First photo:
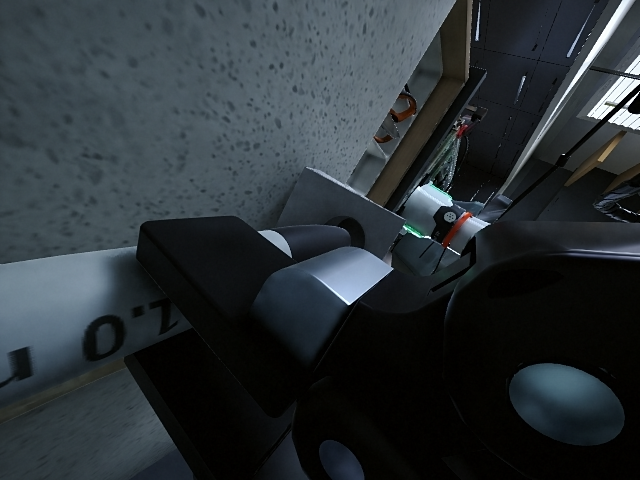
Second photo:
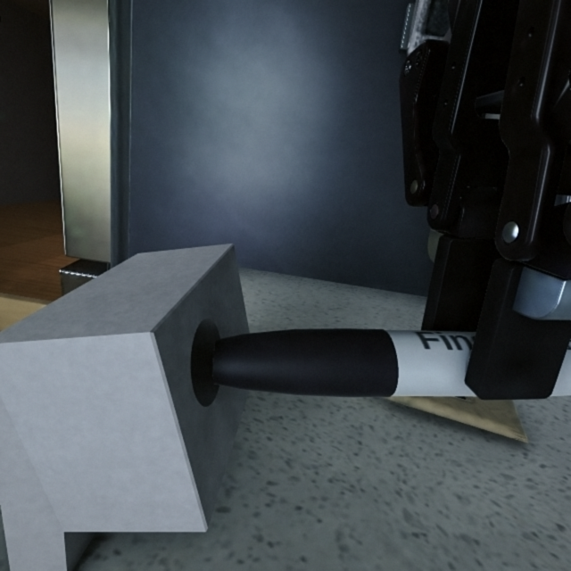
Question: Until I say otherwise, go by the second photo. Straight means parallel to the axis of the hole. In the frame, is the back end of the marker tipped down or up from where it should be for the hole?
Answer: down
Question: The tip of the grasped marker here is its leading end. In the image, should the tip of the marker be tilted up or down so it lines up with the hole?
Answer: down
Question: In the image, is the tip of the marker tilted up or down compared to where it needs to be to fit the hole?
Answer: up
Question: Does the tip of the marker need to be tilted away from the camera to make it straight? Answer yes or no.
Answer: yes
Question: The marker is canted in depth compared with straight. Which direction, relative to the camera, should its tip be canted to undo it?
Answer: Away from the camera
